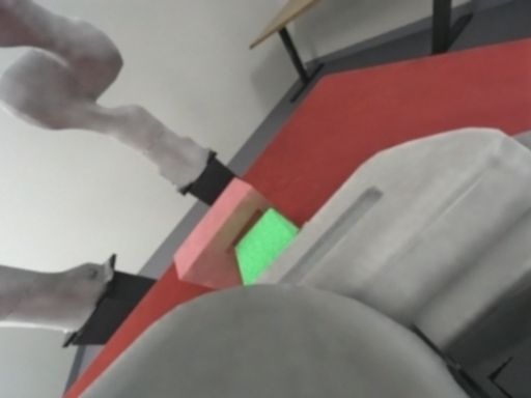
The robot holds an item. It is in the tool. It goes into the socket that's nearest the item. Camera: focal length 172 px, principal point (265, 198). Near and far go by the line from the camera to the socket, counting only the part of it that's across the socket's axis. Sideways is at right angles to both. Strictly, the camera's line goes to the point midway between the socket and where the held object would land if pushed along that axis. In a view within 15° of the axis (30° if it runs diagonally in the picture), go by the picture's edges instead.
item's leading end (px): (270, 239)
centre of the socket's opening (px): (258, 239)
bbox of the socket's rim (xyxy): [224, 206, 286, 267]
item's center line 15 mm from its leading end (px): (275, 248)
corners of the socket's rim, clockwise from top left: (258, 206), (286, 229), (258, 267), (224, 252)
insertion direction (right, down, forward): [-0.55, -0.32, 0.77]
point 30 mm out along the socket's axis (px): (274, 254)
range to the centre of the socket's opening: 20.1 cm
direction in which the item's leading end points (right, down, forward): [-0.31, -0.38, 0.87]
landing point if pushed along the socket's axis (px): (265, 234)
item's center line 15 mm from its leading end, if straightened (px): (278, 246)
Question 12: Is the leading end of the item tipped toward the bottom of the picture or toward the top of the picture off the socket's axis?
up
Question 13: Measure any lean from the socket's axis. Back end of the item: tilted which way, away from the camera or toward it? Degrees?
Toward the camera, 8.7°
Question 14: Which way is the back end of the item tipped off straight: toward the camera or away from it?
The back end is tipped toward the camera.
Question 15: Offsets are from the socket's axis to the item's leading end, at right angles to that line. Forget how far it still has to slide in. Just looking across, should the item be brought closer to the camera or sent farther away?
closer
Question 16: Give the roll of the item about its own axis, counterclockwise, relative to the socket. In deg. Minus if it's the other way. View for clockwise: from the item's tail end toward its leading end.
+1.9
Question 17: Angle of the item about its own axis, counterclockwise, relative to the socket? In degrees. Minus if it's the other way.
+1.9
